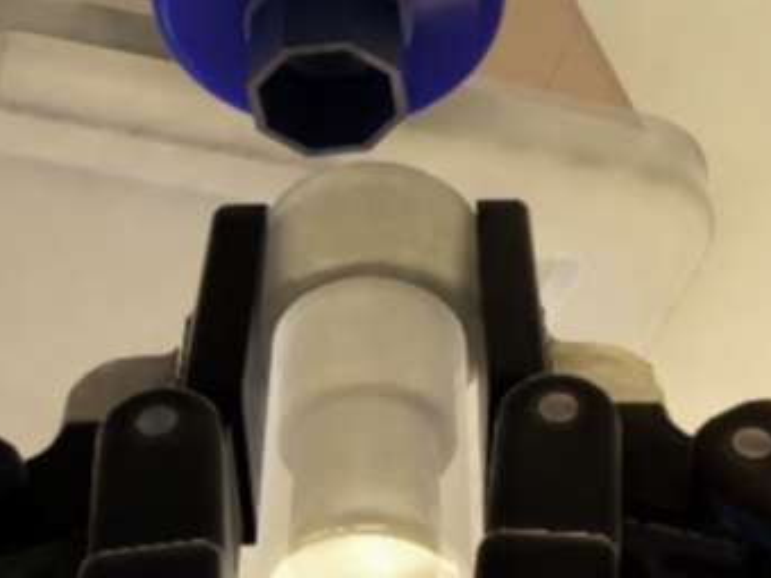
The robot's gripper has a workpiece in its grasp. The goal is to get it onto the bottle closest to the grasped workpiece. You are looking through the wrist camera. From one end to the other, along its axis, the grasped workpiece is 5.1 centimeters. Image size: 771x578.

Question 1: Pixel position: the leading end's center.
[372, 247]
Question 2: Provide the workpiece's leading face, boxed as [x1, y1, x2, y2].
[259, 160, 483, 327]
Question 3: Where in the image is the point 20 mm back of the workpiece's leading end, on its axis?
[369, 365]
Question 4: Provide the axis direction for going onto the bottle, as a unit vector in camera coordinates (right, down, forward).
[-0.05, -0.67, 0.74]
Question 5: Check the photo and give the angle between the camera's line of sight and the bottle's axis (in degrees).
44
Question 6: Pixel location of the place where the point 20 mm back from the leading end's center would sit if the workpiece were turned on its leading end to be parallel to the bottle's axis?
[373, 380]
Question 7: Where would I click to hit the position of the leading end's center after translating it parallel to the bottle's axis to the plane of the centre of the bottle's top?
[370, 108]
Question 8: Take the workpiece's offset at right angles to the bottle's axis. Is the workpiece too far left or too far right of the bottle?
right
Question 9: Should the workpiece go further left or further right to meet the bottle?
left
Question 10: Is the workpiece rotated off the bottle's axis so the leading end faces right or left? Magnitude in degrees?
1 degree right
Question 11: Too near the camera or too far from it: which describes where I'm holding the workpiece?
Too far from it.
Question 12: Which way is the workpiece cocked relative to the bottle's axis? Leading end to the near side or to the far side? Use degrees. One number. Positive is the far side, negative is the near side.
+7
